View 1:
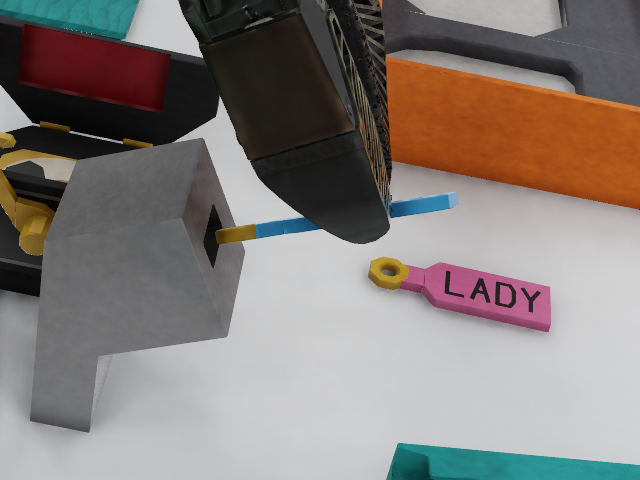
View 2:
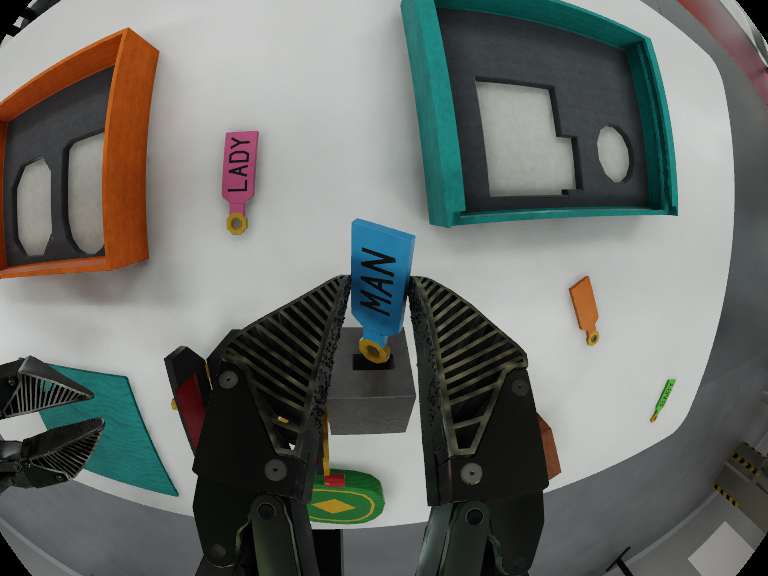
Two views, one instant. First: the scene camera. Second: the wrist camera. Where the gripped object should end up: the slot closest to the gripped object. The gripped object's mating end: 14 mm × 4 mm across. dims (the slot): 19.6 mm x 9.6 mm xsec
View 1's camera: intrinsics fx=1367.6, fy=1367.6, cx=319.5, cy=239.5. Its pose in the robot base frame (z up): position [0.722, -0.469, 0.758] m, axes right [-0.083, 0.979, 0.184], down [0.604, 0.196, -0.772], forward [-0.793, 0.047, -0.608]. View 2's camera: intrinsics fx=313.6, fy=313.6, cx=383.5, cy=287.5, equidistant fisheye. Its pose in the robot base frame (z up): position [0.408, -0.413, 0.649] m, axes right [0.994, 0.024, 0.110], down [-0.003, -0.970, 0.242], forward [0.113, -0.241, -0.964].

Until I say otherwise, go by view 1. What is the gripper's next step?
Turn the gripped object 33° anticlockwise, as seen from its tail end. Then slide it straight in.
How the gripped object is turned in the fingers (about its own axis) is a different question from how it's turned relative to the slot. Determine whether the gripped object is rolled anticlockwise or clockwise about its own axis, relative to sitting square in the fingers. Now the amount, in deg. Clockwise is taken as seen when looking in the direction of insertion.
Clockwise, 28°
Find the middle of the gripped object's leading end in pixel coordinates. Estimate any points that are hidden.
[218, 237]
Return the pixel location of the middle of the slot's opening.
[213, 235]
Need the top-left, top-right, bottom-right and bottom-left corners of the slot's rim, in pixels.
[213, 201], [223, 228], [213, 270], [202, 243]
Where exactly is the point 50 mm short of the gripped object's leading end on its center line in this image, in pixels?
[392, 209]
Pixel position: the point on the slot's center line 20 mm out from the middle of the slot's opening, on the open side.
[281, 224]
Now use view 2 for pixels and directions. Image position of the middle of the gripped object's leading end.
[373, 358]
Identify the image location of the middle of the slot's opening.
[372, 361]
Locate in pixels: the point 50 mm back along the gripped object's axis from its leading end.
[379, 270]
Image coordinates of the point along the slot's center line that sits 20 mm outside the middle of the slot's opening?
[375, 333]
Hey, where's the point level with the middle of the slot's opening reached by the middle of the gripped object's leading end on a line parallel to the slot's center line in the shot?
[373, 360]
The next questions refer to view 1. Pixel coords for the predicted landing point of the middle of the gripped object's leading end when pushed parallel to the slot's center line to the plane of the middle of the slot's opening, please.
[213, 237]
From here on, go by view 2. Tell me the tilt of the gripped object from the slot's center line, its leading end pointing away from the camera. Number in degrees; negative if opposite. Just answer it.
-1
